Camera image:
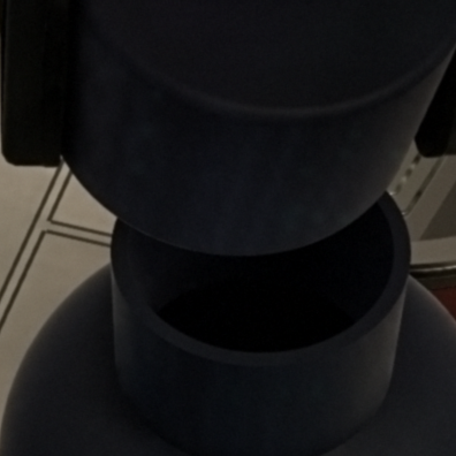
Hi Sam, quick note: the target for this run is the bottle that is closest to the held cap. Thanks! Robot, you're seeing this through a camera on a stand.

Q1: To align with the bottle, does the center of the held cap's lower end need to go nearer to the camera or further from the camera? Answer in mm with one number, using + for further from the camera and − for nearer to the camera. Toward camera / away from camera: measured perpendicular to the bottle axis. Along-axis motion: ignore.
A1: -4.3

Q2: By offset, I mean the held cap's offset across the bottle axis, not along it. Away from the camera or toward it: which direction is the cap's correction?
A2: Toward the camera.

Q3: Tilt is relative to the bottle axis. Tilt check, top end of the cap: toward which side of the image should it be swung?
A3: Left

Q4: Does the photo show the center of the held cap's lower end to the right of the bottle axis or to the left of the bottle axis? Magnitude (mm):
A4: left, 4.6 mm

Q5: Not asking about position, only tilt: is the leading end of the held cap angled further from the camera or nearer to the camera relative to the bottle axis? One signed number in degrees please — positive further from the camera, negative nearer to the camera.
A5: +10

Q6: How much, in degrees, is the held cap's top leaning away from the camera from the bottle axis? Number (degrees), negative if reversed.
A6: -10
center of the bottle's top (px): [259, 246]
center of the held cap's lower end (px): [226, 97]
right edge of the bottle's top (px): [412, 251]
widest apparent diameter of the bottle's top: 301 px
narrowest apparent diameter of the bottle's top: 228 px
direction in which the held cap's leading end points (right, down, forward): [-0.01, 0.39, 0.92]
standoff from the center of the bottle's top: 21.2 mm
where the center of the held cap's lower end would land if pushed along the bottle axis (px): [222, 219]
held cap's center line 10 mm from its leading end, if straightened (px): [228, 33]
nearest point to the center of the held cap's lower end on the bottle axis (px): [266, 126]
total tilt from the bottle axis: 13 degrees
